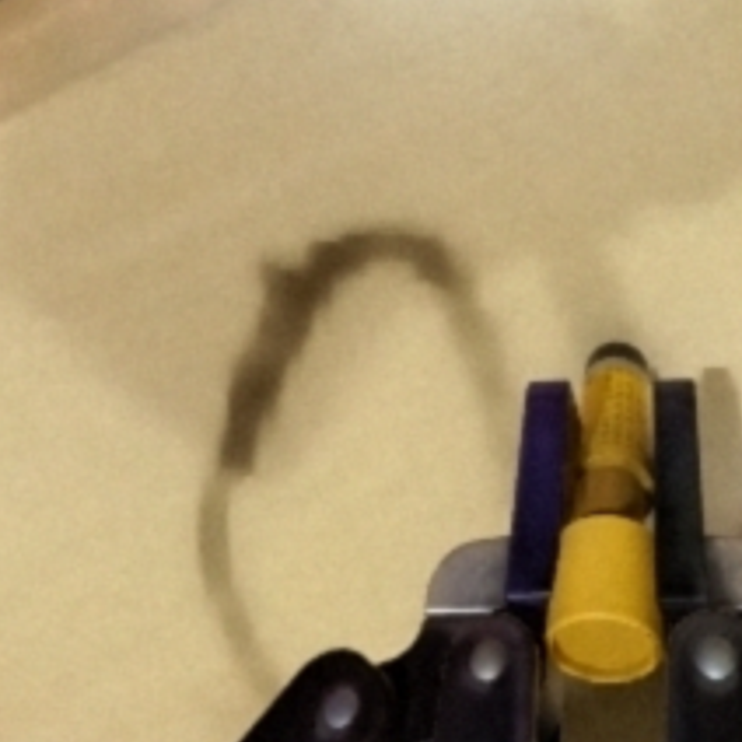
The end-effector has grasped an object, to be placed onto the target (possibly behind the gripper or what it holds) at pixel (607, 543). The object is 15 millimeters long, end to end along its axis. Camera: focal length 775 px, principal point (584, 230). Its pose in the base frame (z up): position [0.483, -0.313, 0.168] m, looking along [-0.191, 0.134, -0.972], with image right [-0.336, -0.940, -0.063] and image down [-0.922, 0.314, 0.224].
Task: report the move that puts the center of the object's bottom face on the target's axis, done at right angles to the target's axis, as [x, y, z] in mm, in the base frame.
[-1.5, 0.8, 0.0]
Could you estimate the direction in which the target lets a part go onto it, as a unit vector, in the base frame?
[0.00, 0.00, -1.00]
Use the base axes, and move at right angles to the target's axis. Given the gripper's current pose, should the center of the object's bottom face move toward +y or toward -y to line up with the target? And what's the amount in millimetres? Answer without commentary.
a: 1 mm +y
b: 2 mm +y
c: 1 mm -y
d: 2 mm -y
a
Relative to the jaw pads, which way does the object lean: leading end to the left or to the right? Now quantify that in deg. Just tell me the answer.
0°
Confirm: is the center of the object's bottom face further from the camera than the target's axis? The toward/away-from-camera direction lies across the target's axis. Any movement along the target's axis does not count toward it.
no
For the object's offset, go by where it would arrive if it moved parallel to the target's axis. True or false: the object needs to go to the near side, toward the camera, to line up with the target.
False
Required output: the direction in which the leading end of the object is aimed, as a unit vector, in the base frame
[0.29, -0.12, -0.95]
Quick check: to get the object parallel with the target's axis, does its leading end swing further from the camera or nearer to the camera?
further
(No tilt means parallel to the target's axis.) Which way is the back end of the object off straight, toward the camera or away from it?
Away from the camera, by 18°.
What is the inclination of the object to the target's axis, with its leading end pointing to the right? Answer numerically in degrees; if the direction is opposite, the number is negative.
0
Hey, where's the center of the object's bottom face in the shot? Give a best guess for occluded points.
(608, 548)
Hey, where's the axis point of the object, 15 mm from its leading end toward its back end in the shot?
(603, 648)
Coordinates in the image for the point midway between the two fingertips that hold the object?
(615, 413)
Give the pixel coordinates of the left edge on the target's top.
(569, 540)
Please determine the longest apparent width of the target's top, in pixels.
77 px
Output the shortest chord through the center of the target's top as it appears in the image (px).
67 px
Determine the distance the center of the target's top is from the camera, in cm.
12.6 cm
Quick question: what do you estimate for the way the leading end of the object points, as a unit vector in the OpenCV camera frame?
[0.07, -0.52, 0.85]
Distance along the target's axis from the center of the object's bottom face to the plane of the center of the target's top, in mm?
3 mm
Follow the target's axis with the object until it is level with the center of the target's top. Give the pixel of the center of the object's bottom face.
(609, 533)
